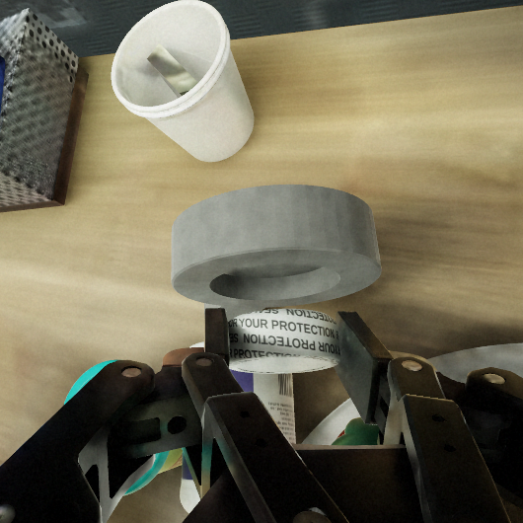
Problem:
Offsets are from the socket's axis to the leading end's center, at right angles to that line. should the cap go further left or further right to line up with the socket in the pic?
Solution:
further left

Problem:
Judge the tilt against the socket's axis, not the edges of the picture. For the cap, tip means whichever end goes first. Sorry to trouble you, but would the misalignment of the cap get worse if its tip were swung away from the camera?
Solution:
Yes

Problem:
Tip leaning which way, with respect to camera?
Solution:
Away from the camera.

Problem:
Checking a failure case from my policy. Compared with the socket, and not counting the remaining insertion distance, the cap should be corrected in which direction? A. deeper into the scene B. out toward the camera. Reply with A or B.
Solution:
B

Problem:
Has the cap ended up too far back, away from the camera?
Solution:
Yes
